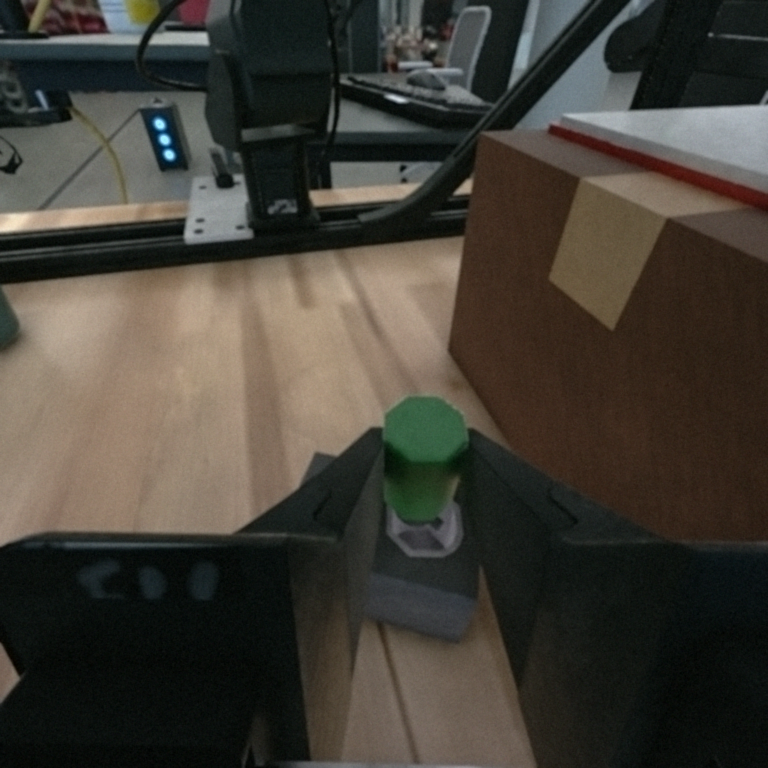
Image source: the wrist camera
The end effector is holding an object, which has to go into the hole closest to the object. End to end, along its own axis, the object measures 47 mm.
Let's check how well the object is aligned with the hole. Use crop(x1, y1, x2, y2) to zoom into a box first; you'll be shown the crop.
crop(270, 370, 510, 610)
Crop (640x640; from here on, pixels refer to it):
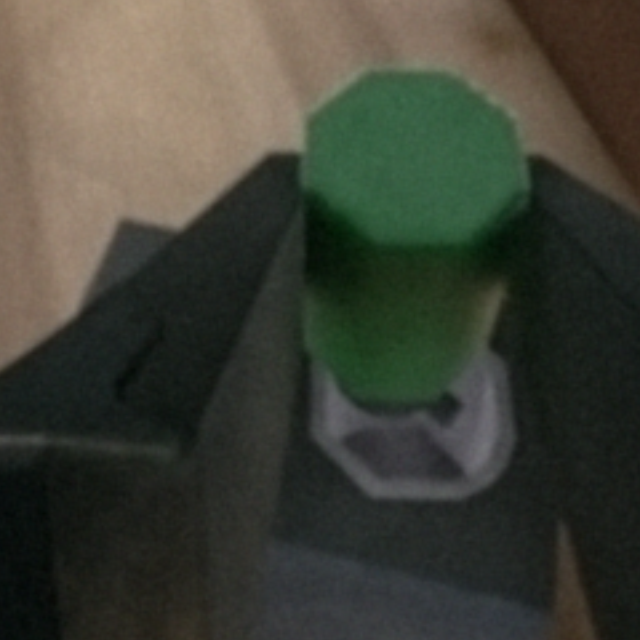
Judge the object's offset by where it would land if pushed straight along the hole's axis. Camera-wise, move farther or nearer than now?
Nearer
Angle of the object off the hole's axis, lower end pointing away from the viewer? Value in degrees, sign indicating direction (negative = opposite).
6
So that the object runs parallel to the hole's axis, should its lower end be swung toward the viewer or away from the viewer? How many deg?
toward, 6°
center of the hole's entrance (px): (410, 398)
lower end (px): (386, 369)
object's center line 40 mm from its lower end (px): (408, 189)
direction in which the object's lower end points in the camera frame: [0.00, 0.66, 0.75]
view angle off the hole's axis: 29°
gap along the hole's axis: 3 mm
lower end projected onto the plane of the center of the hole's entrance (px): (384, 383)
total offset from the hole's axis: 4 mm
